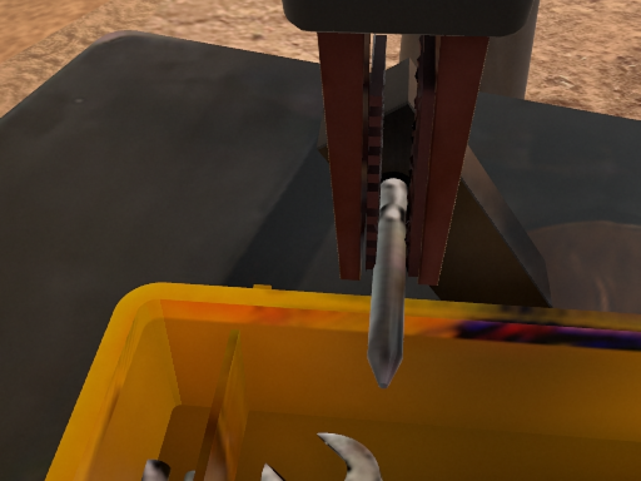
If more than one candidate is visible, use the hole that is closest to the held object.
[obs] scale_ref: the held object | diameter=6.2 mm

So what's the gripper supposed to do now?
Shift the held object 4.2 mm away from the camera. Then guide it straight in.
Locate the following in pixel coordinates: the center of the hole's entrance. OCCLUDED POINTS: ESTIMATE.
x=392, y=188
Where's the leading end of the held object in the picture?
x=393, y=188
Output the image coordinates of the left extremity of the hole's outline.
x=370, y=187
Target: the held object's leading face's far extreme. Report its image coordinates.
x=393, y=199
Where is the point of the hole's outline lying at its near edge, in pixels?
x=393, y=171
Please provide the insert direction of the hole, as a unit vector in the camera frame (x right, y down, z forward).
[0.10, -0.68, 0.73]
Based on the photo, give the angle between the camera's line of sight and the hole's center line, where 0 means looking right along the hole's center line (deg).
39
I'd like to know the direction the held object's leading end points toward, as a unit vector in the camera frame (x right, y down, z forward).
[0.10, -0.68, 0.72]
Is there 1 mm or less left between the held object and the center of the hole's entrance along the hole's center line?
No
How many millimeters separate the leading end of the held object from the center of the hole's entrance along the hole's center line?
5.2 mm
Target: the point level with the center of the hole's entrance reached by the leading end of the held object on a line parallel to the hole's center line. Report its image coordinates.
x=394, y=174
